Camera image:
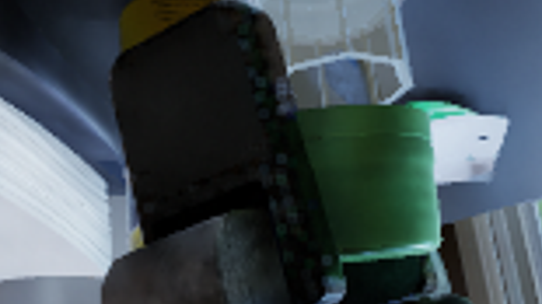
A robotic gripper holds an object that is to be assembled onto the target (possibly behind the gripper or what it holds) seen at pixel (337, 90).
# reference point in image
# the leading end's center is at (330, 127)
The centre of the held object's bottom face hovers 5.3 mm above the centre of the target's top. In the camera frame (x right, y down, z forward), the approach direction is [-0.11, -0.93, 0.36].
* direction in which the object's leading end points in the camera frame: [-0.09, -0.98, 0.15]
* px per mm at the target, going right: 7.5
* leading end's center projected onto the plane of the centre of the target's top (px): (325, 90)
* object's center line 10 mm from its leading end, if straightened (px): (340, 198)
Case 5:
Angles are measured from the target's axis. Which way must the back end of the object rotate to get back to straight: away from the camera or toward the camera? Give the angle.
Toward the camera, 12°
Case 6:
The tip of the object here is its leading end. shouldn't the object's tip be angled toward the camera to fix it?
no
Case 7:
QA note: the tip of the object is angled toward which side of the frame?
Right
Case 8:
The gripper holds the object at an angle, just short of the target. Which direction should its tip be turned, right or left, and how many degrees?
Left, 2 degrees
